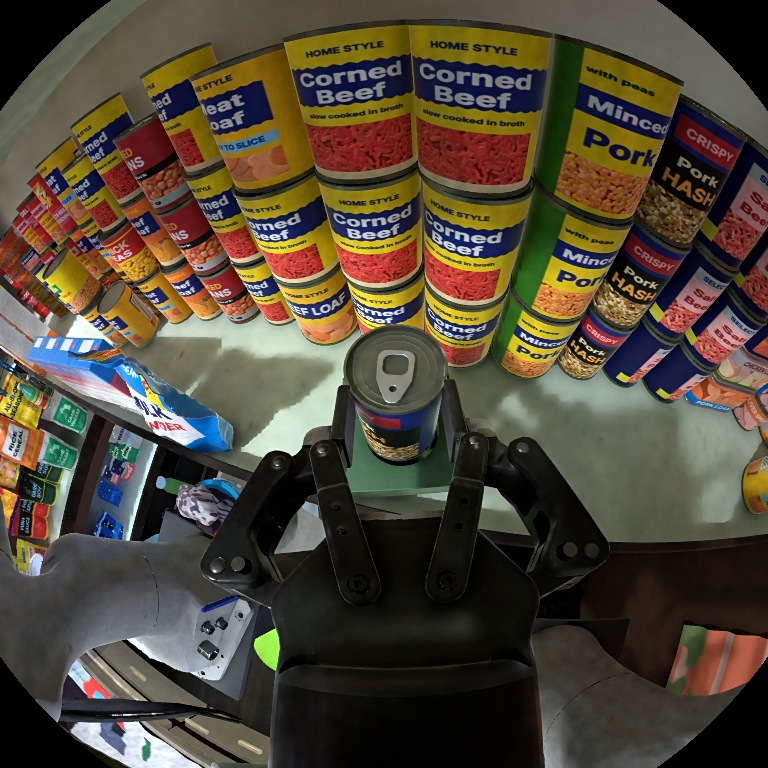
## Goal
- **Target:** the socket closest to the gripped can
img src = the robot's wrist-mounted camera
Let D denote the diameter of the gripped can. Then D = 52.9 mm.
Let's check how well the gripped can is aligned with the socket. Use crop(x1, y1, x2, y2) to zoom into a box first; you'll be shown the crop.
crop(300, 350, 490, 540)
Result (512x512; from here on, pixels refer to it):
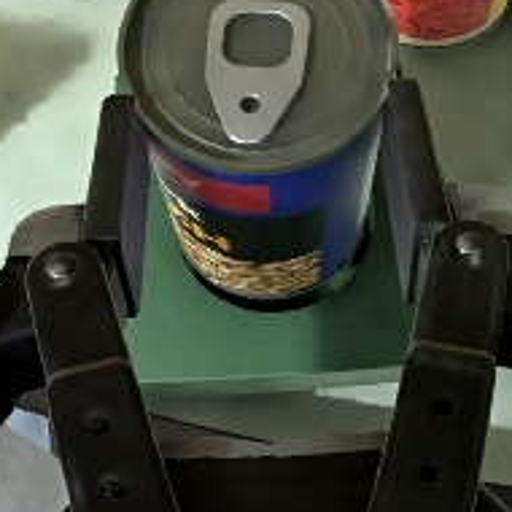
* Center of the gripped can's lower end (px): (269, 205)
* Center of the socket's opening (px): (273, 214)
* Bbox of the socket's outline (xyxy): [173, 121, 374, 312]
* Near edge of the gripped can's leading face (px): (291, 297)
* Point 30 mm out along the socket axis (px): (264, 176)
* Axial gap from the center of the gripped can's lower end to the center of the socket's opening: 7.3 mm
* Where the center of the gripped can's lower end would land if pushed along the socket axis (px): (271, 213)

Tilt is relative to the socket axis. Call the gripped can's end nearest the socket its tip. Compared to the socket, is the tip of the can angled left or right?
Left.

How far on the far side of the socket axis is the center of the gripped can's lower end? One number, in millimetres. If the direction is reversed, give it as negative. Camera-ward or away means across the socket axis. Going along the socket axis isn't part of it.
0.3

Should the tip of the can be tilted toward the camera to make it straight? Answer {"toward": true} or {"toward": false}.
{"toward": false}

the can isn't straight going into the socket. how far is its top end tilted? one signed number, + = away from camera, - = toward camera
+3°
